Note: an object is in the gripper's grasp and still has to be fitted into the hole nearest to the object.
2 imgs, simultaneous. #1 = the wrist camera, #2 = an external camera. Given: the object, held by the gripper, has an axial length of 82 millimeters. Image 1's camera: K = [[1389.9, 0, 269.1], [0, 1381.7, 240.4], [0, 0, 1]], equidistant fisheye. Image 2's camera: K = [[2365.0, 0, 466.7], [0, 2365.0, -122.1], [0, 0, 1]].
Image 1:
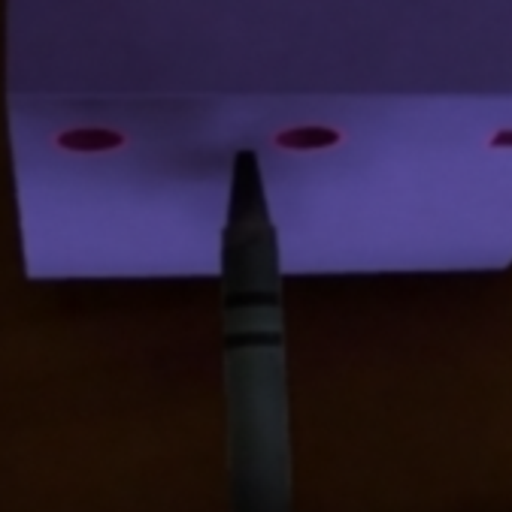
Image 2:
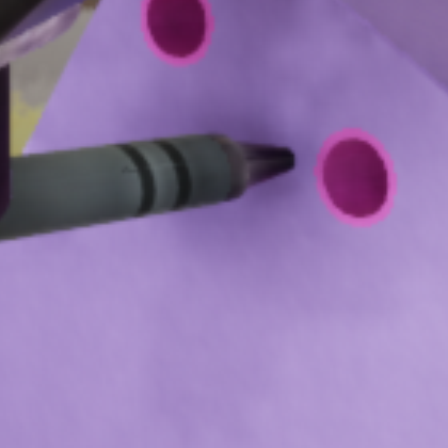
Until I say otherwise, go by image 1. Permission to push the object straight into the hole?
No. Move the object 8.9 mm right and 2.1 mm towards the camera. Then slide it straight in.
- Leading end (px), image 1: (245, 149)
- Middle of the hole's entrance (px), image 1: (307, 138)
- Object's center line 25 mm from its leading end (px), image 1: (253, 319)
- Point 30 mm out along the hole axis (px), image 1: (322, 344)
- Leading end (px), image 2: (288, 158)
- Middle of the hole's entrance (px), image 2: (355, 178)
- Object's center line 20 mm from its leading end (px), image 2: (172, 177)
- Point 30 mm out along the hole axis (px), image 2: (182, 206)
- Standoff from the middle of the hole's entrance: 0.2 mm
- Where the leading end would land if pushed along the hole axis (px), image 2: (289, 158)
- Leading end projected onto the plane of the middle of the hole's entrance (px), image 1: (245, 147)
